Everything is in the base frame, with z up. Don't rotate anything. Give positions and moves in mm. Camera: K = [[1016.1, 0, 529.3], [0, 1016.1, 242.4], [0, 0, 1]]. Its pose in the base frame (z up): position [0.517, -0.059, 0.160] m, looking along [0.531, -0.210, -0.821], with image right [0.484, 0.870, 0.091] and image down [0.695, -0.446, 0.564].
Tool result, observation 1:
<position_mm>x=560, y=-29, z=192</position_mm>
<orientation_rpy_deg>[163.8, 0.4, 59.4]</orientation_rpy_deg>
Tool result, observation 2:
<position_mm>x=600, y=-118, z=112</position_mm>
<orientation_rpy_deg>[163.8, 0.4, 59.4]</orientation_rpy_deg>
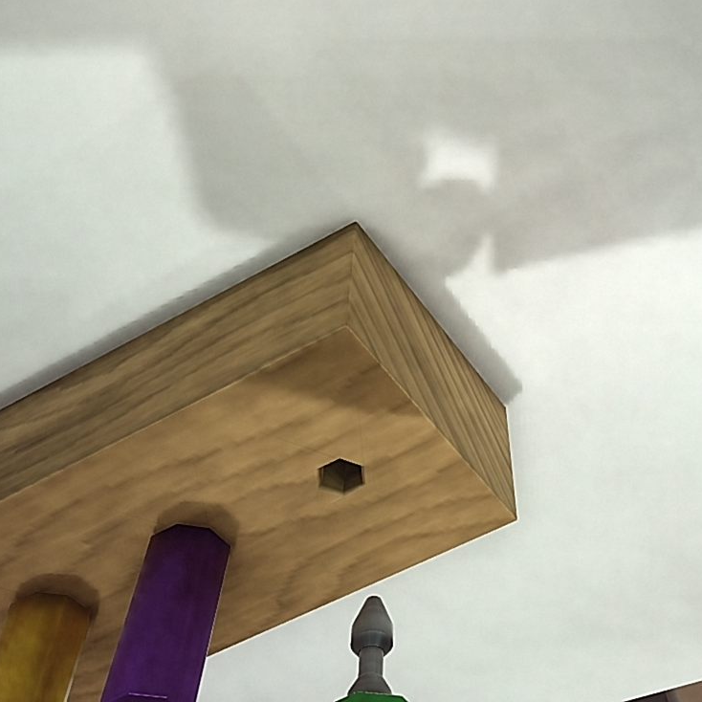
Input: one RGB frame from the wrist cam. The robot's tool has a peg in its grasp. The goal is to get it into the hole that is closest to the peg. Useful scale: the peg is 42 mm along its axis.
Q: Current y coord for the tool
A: -118 mm
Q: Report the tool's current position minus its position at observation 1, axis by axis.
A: x=40, y=-89, z=-80
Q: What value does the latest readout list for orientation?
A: [163.8, 0.4, 59.4]
